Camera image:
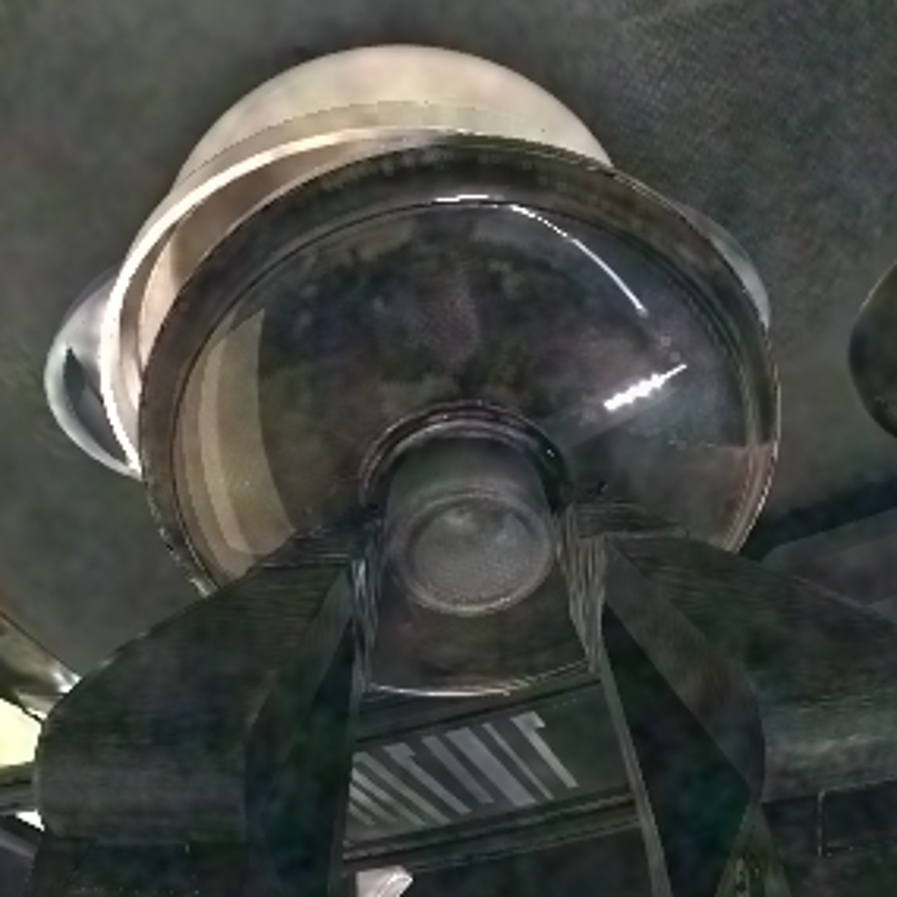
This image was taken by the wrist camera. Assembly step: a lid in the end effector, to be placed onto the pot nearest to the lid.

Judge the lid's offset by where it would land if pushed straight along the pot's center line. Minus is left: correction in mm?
-11.0 mm

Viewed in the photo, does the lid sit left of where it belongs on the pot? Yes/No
No

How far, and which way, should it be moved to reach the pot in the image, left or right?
11.0 mm left

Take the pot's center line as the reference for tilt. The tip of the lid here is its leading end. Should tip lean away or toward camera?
toward

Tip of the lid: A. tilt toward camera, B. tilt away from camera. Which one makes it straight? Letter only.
A
